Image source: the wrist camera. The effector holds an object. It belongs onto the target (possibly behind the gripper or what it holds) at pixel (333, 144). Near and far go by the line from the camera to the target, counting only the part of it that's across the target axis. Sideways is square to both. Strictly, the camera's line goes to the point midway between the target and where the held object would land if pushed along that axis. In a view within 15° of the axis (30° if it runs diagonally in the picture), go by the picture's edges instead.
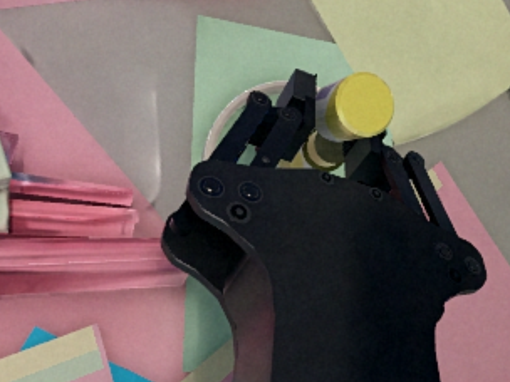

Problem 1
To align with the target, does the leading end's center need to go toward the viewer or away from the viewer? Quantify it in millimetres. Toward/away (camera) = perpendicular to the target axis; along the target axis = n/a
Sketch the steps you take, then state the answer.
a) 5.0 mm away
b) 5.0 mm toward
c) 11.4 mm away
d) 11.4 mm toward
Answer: Leading end at (337, 112), target at (333, 144)
Gap along the axis ≈ 30.1 mm
Pushed straight on, it lands at (311, 128)
Its miss has a component of 11.4 px toward the viewer
Scale that way ≈ 2.29 px/mm
Offset = 11.4 / 2.29 = 5.0 mm
Final answer: a
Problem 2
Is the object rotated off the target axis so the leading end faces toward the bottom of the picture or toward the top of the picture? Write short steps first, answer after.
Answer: Leading end at (337, 112)
20 mm back along its center line: (361, 105)
If it were straight, that would be at (359, 99)
The difference has a component of 6.6 px toward the bottom of the picture
At about 3.12 px/mm, that's 6.6 / 3.12 = 2.1 mm
Its rear end leans asin(2.1 / 20) = 6° that way, so its leading end points toward the top of the picture
Final answer: Up
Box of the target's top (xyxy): [314, 124, 351, 163]
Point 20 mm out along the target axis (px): (351, 135)
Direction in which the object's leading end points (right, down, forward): [-0.42, 0.11, 0.90]
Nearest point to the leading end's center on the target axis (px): (361, 130)
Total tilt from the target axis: 6 degrees
